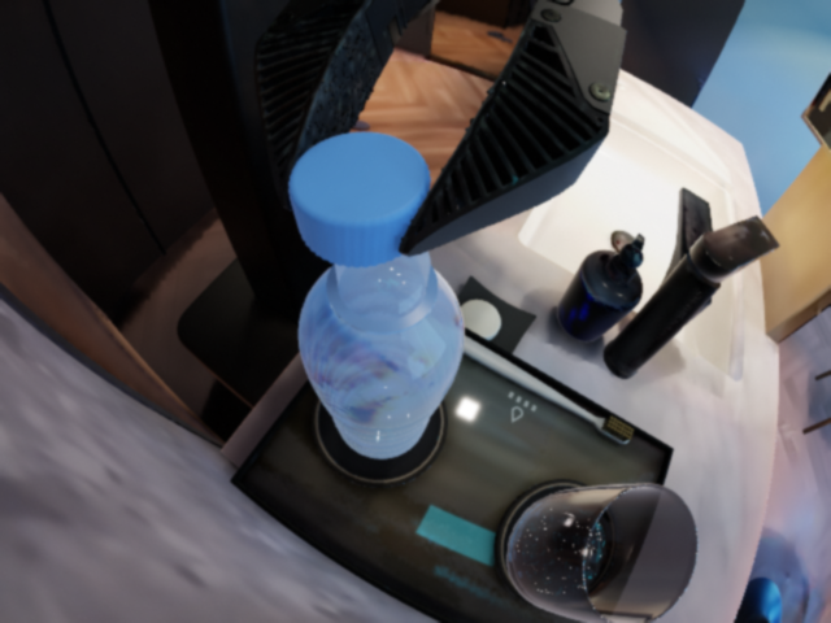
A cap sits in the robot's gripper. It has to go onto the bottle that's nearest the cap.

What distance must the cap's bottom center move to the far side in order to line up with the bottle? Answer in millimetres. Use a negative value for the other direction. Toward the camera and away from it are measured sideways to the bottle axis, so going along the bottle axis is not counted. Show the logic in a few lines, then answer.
Bottom at (361, 214), bottle at (382, 260)
Gap along the axis ≈ 14.5 mm
Pushed straight on, it lands at (363, 253)
Its miss has a component of 7.4 px to the far side
Scale that way ≈ 2.95 px/mm
Offset = 7.4 / 2.95 = 2.5 mm
So: -2.5
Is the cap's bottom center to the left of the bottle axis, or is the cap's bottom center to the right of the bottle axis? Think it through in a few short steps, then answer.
Bottom at (361, 214), bottle at (382, 260)
Gap along the axis ≈ 14.5 mm
Pushed straight on, it lands at (363, 253)
Its miss has a component of 19.4 px left
Scale that way ≈ 3.79 px/mm
Offset = 19.4 / 3.79 = 5.1 mm
So: left
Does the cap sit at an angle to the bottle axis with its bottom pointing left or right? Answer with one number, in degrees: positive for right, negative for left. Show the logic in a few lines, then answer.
Bottom at (361, 214)
10 mm back along its center line: (359, 184)
If it were straight, that would be at (360, 182)
The difference has a component of 1.3 px left
At about 4.62 px/mm, that's 1.3 / 4.62 = 0.3 mm
Its back end leans asin(0.3 / 10) = 2° that way, so its bottom points right
So: 2
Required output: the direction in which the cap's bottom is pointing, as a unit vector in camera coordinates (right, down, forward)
[-0.06, 0.45, 0.89]
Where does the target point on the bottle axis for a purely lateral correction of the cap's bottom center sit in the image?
(383, 221)
